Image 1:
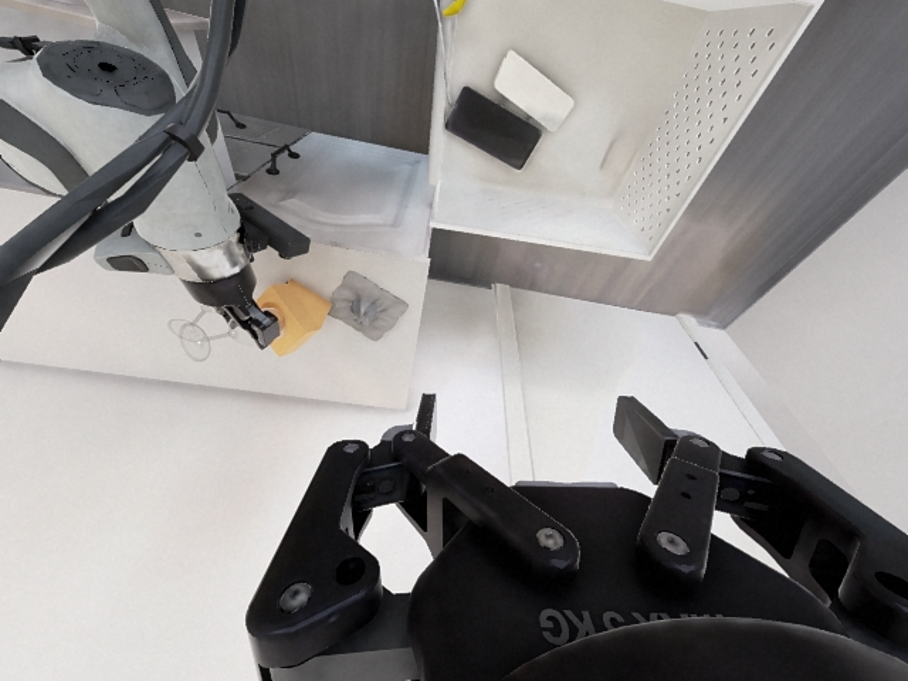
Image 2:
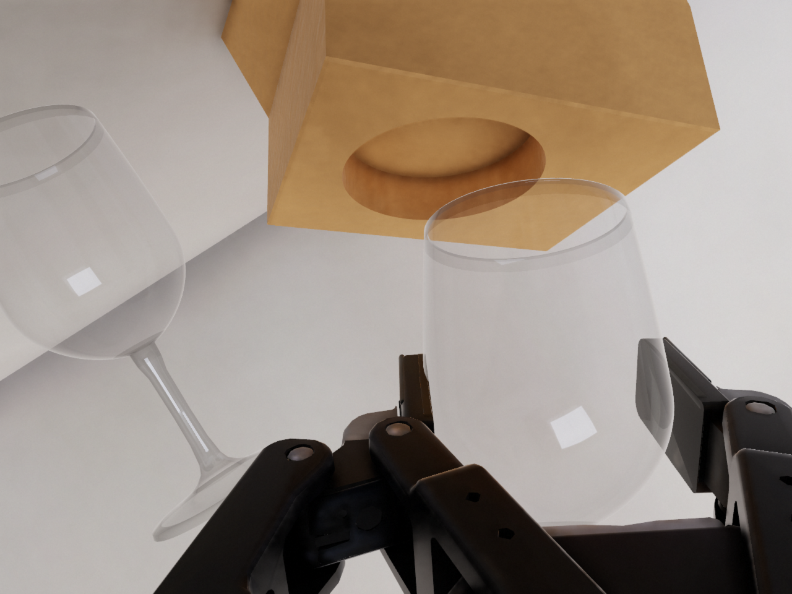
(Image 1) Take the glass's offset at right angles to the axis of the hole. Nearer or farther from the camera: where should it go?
farther
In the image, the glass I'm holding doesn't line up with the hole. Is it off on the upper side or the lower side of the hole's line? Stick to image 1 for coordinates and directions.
lower
